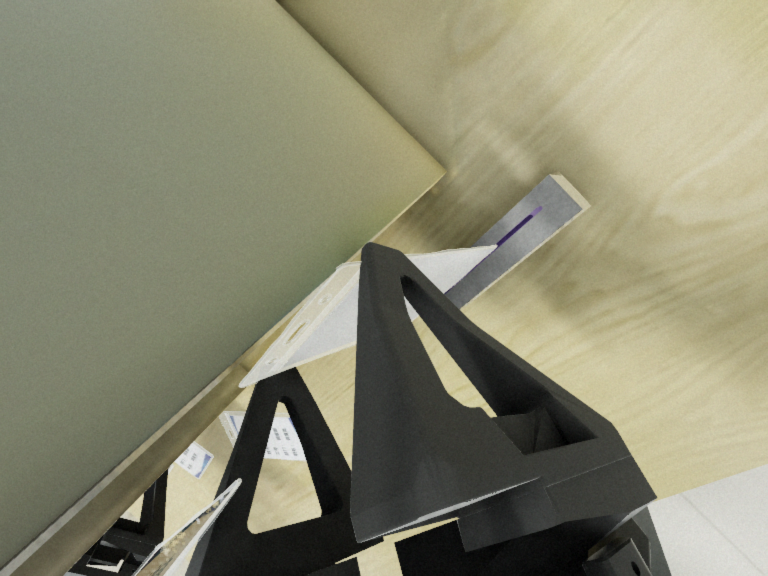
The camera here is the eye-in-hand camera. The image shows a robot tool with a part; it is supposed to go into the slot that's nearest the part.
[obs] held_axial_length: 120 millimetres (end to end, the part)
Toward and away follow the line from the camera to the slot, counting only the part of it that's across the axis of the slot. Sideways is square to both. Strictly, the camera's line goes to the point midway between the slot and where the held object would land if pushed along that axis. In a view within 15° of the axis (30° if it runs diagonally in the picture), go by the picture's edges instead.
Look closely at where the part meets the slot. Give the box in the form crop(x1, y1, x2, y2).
crop(280, 80, 660, 460)
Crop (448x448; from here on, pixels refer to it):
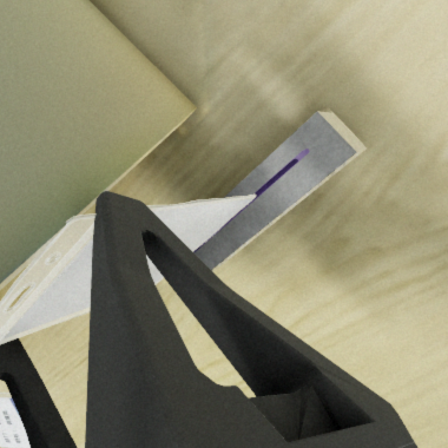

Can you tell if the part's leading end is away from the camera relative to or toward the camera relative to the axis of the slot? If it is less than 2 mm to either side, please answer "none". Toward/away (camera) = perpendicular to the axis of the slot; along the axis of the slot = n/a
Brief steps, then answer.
Leading end at (200, 244), slot at (238, 211)
Gap along the axis ≈ 25.8 mm
Pushed straight in, it lands at (220, 234)
Its miss has a component of 26.3 px away from the camera
Scale that way ≈ 1.8 px/mm
Offset = 26.3 / 1.8 = 14.6 mm
Final answer: Away

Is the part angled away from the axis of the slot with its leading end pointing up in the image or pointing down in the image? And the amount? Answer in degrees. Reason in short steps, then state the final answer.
Leading end at (200, 244)
50 mm back along its center line: (142, 262)
If it were straight, that would be at (149, 272)
The difference has a component of 12.2 px up in the image
At about 2.52 px/mm, that's 12.2 / 2.52 = 4.8 mm
Its rear end leans asin(4.8 / 50) = 6° that way, so its leading end points down in the image
Final answer: Down, 6°

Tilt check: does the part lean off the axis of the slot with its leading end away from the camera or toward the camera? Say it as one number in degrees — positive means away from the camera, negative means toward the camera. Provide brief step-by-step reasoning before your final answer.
Leading end at (200, 244)
50 mm back along its center line: (142, 262)
If it were straight, that would be at (149, 272)
The difference has a component of 1.9 px away from the camera
At about 2.06 px/mm, that's 1.9 / 2.06 = 0.9 mm
Its rear end leans asin(0.9 / 50) = 1° that way, so its leading end points toward the camera
Final answer: -1

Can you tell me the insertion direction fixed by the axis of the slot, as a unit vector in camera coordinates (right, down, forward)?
[0.55, -0.22, 0.80]

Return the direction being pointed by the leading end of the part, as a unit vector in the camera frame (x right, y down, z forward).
[0.60, -0.14, 0.78]
